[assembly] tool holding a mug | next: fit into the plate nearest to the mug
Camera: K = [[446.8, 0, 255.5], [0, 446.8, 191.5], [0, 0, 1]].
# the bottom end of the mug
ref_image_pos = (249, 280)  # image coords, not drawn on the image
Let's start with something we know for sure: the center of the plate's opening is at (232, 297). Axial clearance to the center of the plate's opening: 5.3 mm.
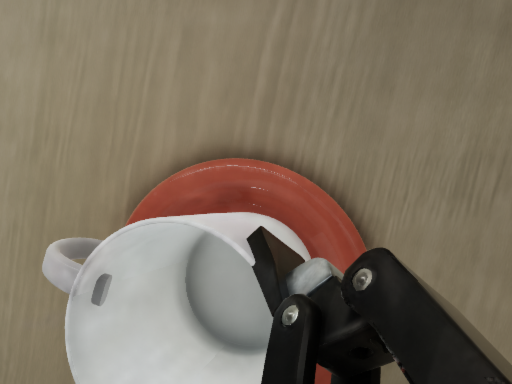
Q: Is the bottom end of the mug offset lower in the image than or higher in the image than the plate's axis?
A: higher
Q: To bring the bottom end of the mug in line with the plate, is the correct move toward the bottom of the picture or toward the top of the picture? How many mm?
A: 10.9 mm down
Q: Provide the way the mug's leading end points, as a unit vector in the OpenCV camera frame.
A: [0.27, -0.03, 0.96]
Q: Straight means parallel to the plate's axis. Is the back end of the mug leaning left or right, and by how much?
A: Left, 4°
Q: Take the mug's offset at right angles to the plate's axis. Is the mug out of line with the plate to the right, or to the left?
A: right
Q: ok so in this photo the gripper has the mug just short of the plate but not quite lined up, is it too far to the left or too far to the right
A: too far to the right
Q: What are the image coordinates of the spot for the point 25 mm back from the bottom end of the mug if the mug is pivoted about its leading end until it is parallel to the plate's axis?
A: (237, 295)
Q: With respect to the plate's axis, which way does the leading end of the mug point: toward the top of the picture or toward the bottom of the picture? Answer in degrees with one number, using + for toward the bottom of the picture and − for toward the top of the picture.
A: 2
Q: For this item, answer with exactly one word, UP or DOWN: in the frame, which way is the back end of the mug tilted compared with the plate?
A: UP
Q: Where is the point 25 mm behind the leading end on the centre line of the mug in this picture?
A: (233, 292)
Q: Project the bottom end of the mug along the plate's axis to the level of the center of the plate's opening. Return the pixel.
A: (251, 277)
